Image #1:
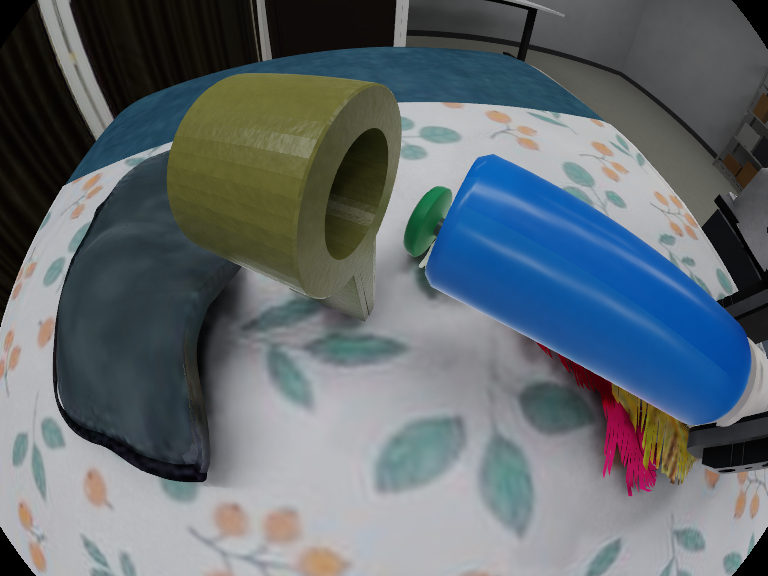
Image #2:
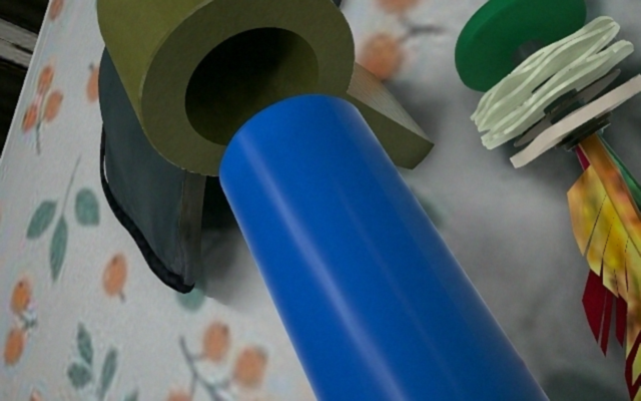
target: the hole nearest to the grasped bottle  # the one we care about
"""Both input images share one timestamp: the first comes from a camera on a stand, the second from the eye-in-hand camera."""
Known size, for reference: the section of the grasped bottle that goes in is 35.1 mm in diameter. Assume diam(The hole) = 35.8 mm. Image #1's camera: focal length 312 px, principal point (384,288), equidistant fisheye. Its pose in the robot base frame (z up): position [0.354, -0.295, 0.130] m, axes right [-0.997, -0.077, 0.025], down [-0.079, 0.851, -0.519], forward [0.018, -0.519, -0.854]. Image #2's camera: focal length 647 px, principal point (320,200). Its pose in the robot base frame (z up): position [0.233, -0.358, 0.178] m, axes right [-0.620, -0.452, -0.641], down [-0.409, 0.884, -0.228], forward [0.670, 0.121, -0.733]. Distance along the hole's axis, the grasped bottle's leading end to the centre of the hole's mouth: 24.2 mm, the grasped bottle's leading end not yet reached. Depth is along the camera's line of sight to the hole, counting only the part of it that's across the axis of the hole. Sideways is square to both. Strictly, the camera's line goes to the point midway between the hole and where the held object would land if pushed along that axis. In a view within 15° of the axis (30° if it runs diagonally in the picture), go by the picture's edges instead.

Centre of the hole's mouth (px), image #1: (360,195)
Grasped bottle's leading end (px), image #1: (453,216)
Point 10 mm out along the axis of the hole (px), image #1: (396,206)
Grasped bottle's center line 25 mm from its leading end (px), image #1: (545,263)
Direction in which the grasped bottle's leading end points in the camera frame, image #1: [-0.87, -0.45, 0.18]
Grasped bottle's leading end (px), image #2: (289,146)
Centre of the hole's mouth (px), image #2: (254,90)
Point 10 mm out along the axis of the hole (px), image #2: (269,114)
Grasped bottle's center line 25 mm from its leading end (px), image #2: (336,232)
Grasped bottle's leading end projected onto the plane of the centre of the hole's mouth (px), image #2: (249,85)
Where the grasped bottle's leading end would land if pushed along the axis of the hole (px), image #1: (362,186)
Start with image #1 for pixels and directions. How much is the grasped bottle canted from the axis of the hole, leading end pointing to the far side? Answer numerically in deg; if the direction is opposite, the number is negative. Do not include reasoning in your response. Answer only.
1.4
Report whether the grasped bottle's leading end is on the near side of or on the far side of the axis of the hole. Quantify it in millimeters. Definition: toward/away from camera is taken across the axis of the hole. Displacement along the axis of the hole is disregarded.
1 mm to the near side
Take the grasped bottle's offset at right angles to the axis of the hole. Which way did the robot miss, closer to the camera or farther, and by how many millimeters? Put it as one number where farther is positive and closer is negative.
-1 mm
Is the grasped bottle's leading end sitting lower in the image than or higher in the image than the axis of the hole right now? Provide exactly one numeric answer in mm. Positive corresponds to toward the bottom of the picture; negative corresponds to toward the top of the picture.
-2
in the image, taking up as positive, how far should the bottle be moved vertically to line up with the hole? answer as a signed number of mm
-2 mm
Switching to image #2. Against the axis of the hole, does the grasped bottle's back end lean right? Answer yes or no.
No
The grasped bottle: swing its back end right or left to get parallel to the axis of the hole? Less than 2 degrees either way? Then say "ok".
Right
